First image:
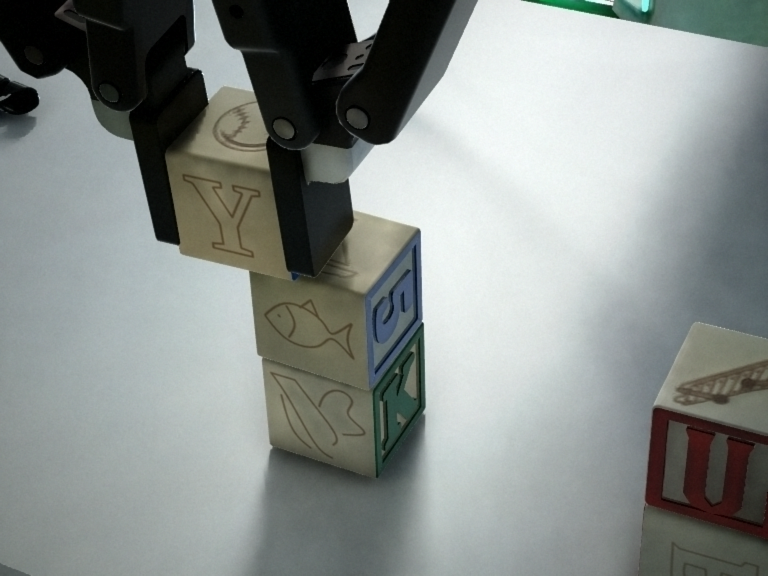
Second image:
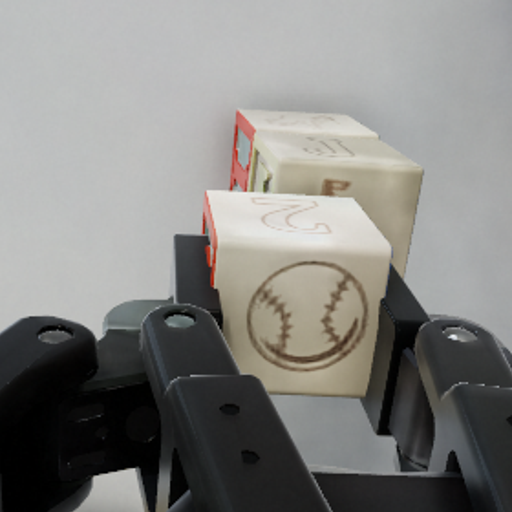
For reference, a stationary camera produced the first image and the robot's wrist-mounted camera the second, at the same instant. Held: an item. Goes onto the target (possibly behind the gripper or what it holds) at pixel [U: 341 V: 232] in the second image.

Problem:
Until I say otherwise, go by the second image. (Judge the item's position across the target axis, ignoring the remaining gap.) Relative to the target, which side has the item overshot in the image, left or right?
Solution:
Left
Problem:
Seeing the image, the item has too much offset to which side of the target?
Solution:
The left
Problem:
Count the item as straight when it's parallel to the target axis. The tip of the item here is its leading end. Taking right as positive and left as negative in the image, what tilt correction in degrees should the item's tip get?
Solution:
-3°
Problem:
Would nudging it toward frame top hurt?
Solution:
No
